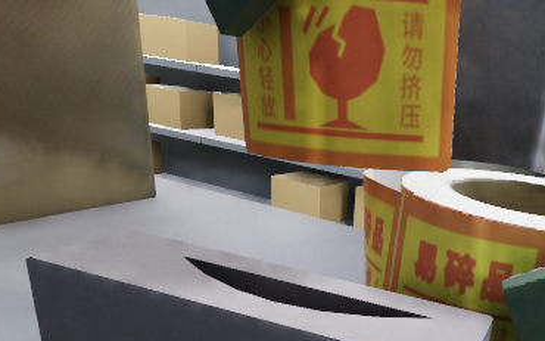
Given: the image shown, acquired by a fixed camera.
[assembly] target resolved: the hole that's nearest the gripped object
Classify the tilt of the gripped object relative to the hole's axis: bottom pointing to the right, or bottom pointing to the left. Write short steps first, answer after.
Bottom at (335, 163)
30 mm back along its center line: (332, 13)
If it were straight, that would be at (342, 14)
The difference has a component of 10.5 px to the left
At about 5.09 px/mm, that's 10.5 / 5.09 = 2.1 mm
Its top leans asin(2.1 / 30) = 4° that way, so its bottom points to the right
=> Right
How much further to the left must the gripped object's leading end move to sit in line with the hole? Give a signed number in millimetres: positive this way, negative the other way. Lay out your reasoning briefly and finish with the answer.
Bottom at (335, 163), hole at (288, 293)
Gap along the axis ≈ 19.4 mm
Pushed straight in, it lands at (331, 245)
Its miss has a component of 40.7 px to the right
Scale that way ≈ 4.87 px/mm
Offset = 40.7 / 4.87 = 8.4 mm
=> 8.4
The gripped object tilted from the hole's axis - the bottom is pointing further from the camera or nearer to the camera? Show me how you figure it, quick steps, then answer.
If it were straight, the gripped object would be seen about 80° from end-on
It's seen about 83° from end-on
Its top leans 83 - 80 = 3° further from the camera, so its bottom points nearer to the camera
=> Nearer
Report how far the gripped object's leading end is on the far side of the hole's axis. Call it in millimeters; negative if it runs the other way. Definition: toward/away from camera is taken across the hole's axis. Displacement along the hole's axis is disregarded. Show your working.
Bottom at (335, 163), hole at (288, 293)
Gap along the axis ≈ 19.4 mm
Pushed straight in, it lands at (331, 245)
Its miss has a component of 48.9 px further from the camera
Scale that way ≈ 1.66 px/mm
Offset = 48.9 / 1.66 = 29.5 mm
=> 29.5
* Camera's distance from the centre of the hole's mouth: 9.9 cm
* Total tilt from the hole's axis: 5°
